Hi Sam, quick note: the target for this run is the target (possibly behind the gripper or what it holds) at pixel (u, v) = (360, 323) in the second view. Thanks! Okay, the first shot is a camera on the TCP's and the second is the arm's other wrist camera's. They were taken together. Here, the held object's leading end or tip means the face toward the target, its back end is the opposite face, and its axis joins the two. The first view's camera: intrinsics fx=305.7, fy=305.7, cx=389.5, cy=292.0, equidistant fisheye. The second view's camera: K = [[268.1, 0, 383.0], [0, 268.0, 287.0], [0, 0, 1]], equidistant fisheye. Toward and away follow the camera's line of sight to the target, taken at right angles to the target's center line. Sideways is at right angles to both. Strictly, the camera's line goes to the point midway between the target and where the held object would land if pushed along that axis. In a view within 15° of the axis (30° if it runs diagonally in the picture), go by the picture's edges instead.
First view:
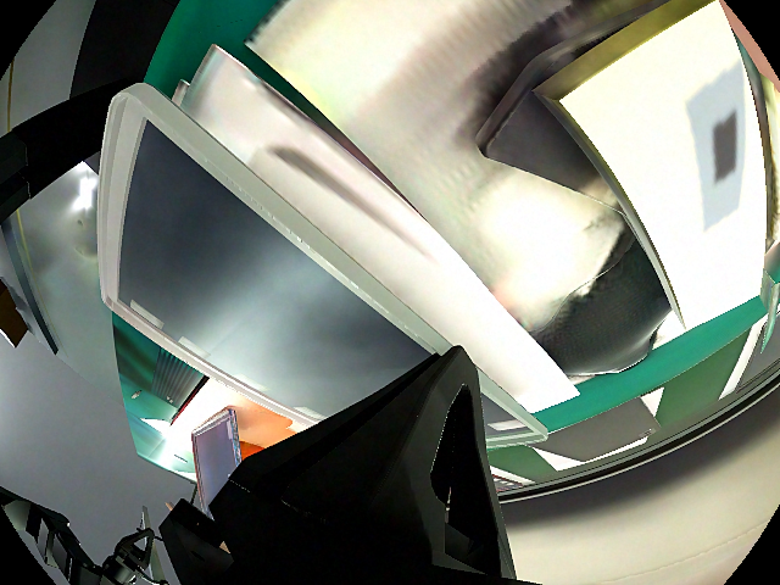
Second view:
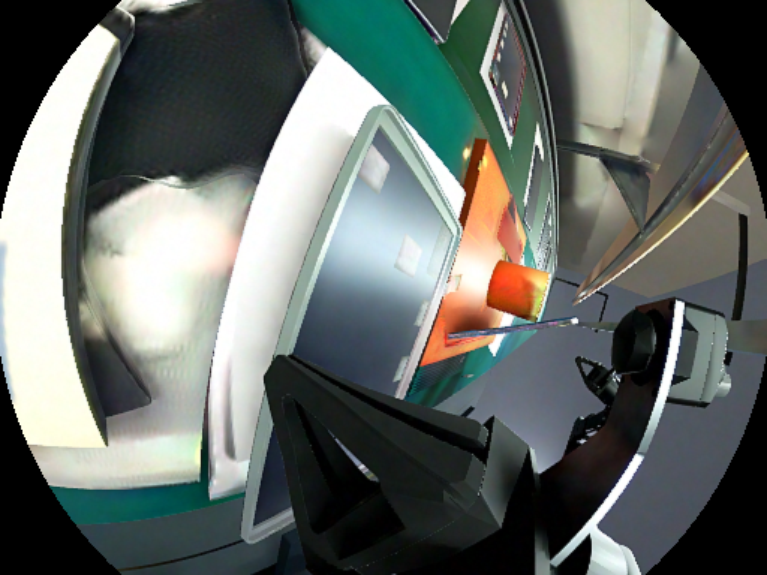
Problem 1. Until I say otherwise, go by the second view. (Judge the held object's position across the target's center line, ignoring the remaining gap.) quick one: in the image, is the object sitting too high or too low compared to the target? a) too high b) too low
b
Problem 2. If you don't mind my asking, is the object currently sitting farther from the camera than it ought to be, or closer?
closer
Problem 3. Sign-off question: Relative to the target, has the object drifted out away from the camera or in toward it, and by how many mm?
In toward the camera, 2.2 mm
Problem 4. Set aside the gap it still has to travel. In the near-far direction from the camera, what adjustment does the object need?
Move it farther from the camera.
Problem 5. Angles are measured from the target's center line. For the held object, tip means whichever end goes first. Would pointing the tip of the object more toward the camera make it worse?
Yes
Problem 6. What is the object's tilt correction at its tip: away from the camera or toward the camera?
The tip needs 6.7° away from the camera.
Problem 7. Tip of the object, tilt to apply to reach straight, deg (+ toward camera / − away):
-6.7°
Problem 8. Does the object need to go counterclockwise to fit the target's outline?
Yes
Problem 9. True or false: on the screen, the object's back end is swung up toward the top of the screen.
True
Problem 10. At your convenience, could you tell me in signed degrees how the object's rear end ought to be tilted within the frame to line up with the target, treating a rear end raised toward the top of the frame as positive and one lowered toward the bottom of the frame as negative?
-3.6°
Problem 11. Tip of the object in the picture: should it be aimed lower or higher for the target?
higher
